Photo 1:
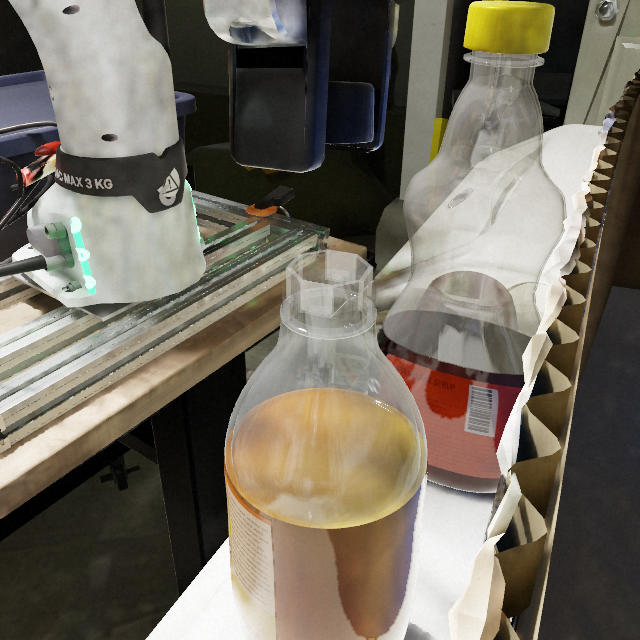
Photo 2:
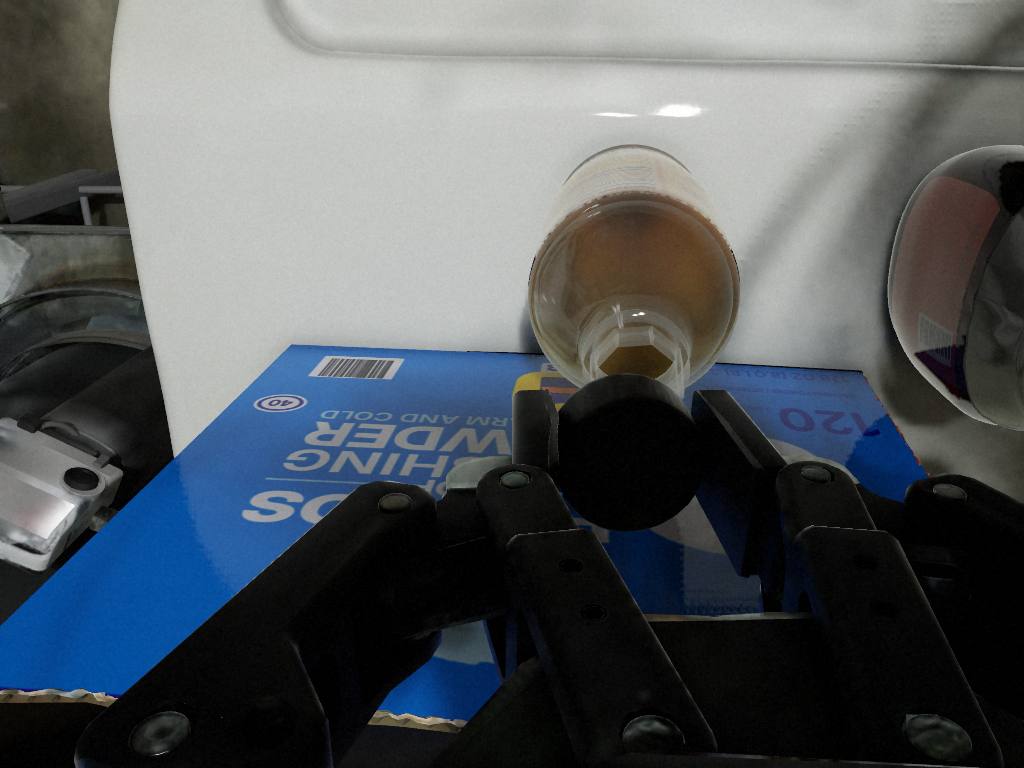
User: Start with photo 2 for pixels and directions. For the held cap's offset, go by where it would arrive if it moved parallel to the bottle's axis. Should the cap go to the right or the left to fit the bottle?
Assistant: It should go to the right.

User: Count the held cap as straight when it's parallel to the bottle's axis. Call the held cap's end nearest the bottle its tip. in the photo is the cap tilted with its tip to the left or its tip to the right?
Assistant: left

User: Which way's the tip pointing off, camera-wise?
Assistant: Away from the camera.

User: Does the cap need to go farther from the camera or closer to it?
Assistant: Farther from the camera, by 4 mm.

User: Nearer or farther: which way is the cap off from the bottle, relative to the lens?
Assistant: Nearer

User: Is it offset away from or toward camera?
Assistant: Toward
